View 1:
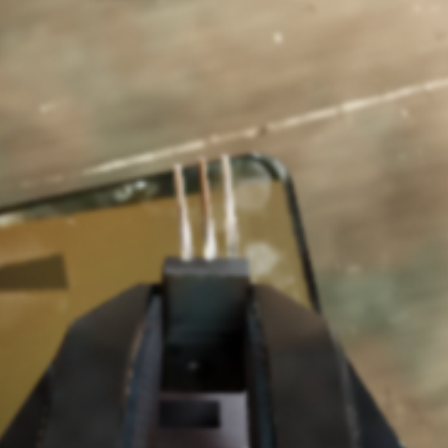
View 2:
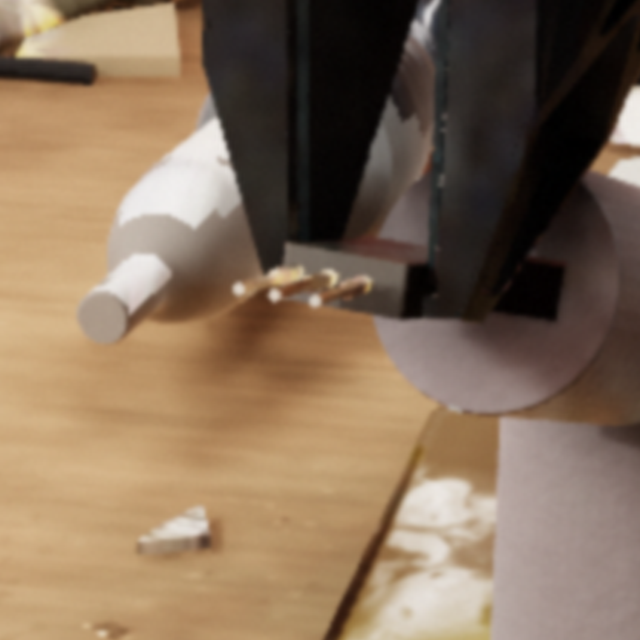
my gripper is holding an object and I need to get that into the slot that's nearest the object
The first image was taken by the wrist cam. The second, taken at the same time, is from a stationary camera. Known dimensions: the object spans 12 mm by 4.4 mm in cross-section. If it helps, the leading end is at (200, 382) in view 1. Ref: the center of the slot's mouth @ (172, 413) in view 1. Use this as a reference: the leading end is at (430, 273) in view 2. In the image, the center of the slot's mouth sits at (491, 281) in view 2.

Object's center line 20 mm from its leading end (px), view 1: (200, 244)
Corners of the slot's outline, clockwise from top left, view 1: (125, 399), (220, 400), (220, 428), (122, 426)
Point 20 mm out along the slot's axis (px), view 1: (172, 289)
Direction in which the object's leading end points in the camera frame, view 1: [-0.01, 0.94, 0.34]
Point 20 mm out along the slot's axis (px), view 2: (404, 263)
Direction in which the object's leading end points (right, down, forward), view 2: [0.46, -0.15, 0.88]
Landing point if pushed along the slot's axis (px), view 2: (452, 277)
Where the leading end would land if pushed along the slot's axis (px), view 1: (199, 412)
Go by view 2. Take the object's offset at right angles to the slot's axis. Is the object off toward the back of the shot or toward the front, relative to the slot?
Toward the back
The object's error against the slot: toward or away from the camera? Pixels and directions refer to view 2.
Away
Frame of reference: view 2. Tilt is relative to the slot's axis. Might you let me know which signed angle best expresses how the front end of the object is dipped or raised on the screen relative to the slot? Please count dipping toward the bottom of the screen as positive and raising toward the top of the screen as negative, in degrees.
-6°
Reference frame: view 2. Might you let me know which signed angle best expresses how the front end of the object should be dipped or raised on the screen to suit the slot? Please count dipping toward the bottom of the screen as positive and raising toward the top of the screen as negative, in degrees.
+6°
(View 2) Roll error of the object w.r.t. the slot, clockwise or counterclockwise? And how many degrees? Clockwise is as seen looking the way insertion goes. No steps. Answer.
2 deg clockwise
